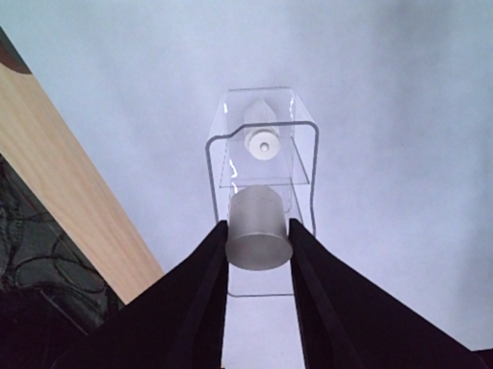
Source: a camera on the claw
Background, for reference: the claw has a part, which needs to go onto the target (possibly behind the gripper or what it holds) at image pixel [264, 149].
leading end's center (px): [256, 203]
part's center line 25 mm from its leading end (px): [258, 251]
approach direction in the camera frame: [0.00, -0.53, 0.85]
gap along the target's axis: 54.7 mm
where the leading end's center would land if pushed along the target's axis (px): [254, 151]
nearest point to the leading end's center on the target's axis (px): [270, 200]

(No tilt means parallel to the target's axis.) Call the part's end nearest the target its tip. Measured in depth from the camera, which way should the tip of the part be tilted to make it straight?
Away from the camera

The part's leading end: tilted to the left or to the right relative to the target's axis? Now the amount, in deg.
right, 1.2°

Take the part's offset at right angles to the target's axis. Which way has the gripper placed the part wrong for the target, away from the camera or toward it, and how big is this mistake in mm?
Away from the camera, 1.3 mm.

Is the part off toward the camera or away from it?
away
